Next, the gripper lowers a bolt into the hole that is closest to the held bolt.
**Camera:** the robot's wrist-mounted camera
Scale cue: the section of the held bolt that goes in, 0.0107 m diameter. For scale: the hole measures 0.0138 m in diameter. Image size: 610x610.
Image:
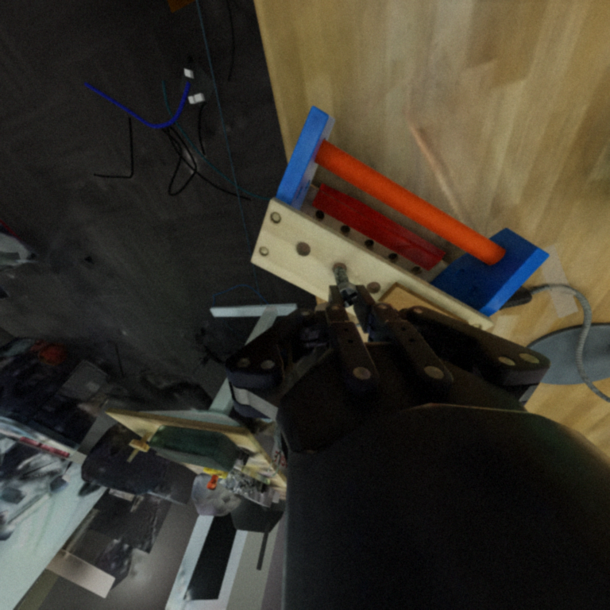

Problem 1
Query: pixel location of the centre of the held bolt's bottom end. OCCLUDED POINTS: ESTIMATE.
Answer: (338, 269)
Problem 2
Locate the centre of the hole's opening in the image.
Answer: (339, 269)
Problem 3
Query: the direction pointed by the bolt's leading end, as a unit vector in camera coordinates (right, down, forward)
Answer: [0.00, -0.57, 0.82]
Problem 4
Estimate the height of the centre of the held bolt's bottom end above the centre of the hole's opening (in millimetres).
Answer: 5 mm
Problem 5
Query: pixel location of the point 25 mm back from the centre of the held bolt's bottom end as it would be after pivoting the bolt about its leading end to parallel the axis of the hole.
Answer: (336, 283)
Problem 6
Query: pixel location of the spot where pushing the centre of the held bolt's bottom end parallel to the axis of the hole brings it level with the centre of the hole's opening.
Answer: (339, 267)
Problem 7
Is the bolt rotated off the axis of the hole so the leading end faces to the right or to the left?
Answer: left
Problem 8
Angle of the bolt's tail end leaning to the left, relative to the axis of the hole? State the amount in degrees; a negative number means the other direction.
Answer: -12
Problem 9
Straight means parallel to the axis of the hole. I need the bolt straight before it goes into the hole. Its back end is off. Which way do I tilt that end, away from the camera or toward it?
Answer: Away from the camera.
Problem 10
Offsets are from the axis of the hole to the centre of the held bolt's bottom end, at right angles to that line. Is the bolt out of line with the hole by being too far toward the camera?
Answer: Yes
